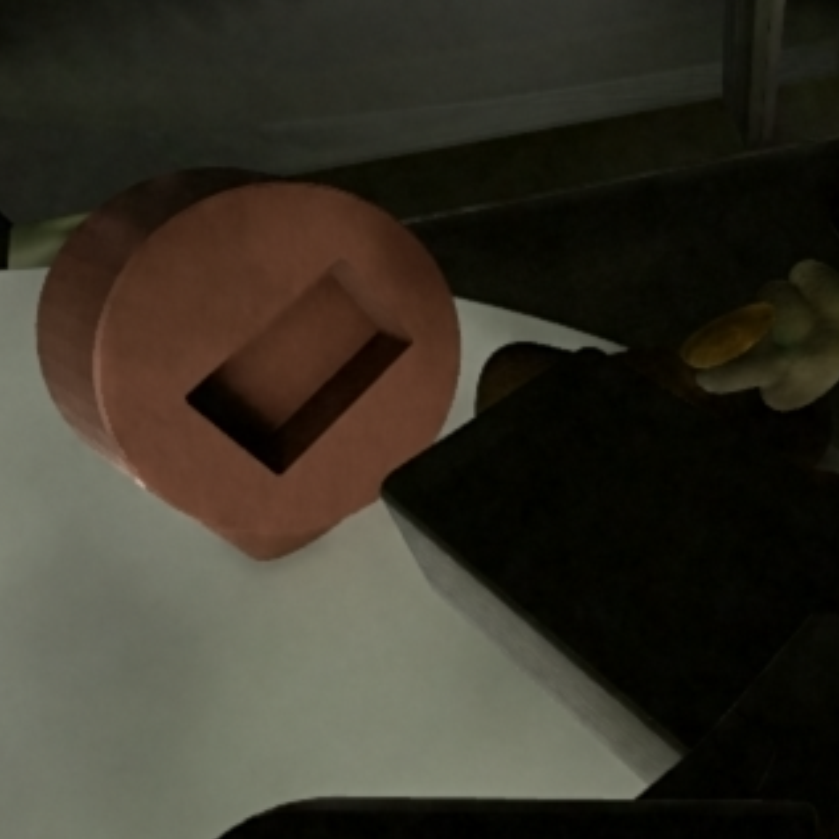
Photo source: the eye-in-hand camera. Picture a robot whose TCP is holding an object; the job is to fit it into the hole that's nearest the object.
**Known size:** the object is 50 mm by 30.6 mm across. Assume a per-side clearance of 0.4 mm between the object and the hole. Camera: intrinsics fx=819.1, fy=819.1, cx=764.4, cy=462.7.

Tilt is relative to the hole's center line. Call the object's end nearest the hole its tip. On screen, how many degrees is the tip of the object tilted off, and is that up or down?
10°, up
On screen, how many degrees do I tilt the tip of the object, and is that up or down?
10°, down
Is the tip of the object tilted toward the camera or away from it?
toward
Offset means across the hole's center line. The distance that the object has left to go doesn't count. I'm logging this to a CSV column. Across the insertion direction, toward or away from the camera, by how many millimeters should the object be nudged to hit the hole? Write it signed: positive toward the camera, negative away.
-5.8
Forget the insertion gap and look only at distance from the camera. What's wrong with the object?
Too close to the camera.
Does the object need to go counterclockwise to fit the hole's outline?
Yes
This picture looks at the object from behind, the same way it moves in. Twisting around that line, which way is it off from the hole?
Clockwise.
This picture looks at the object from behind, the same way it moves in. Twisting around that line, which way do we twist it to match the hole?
Counterclockwise.
